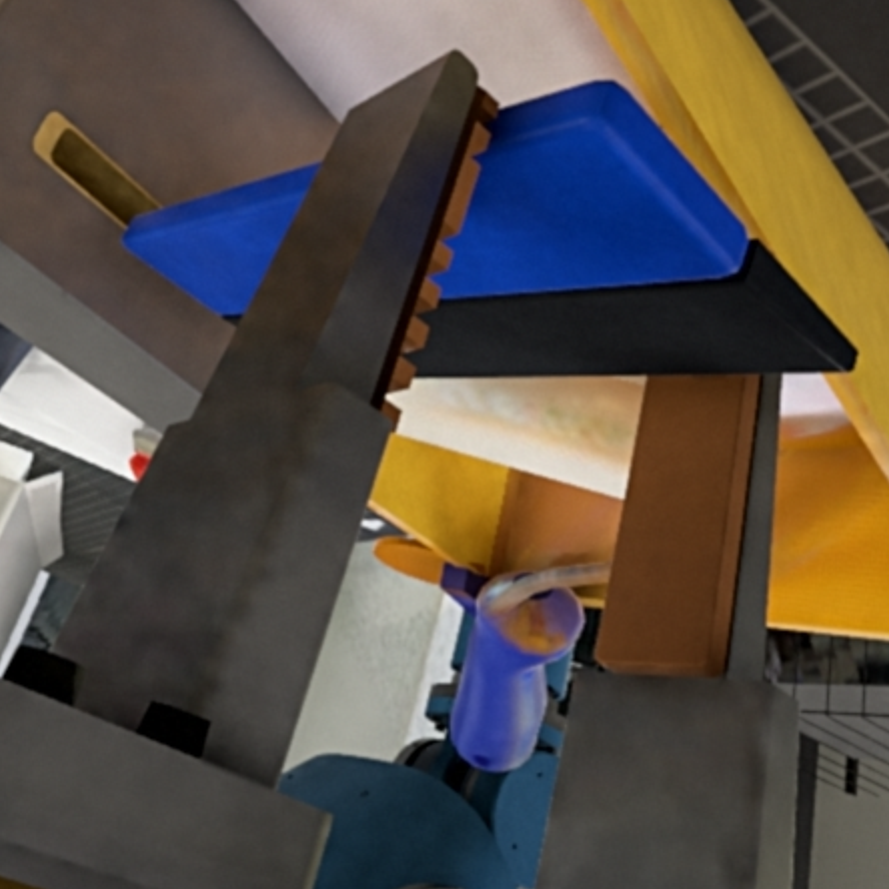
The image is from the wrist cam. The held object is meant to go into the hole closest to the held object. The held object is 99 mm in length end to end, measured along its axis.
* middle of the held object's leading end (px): (232, 309)
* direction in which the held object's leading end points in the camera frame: [-0.62, 0.04, 0.78]
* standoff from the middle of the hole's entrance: 10.6 mm
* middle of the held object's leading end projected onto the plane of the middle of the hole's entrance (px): (190, 314)

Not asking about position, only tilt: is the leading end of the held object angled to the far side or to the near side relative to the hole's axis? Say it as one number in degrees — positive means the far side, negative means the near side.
14

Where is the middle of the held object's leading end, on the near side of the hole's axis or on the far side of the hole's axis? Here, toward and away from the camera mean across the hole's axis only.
far side

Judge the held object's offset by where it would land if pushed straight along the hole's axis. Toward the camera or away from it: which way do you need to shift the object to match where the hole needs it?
Toward
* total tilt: 14°
